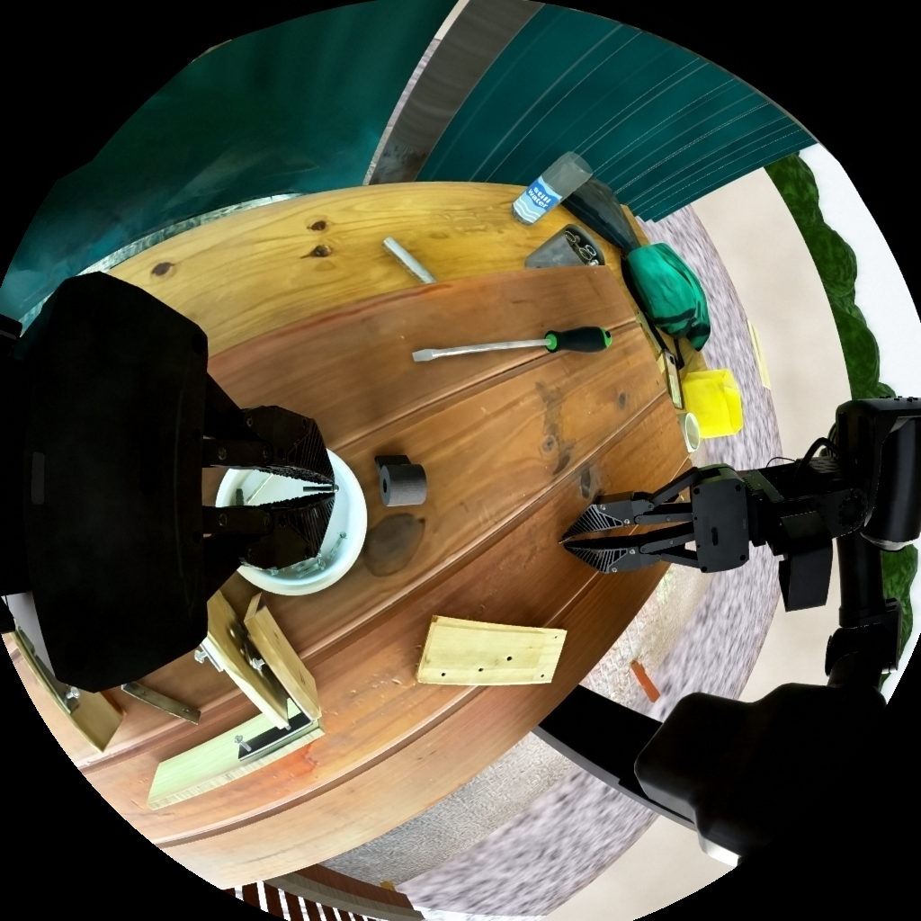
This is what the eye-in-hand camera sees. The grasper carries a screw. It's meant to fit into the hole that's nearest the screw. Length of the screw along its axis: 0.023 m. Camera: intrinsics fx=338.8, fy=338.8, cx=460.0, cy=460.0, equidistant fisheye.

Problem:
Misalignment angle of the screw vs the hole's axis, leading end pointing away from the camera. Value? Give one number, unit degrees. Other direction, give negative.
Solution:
-13

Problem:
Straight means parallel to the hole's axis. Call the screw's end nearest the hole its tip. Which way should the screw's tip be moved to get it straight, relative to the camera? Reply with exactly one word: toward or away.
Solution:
away

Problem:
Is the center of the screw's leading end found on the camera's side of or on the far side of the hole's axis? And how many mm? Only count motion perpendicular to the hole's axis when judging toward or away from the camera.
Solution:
Unclear from this view: somewhere between 15.0 mm to the camera's side and 3.0 mm to the camera's side. I'd look again from closer, or from another side.
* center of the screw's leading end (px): (339, 488)
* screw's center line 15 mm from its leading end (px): (315, 488)
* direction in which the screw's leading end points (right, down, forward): [0.97, -0.03, 0.26]
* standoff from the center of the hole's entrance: 31.7 mm
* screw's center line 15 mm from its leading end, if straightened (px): (314, 489)
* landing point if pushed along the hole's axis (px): (388, 485)
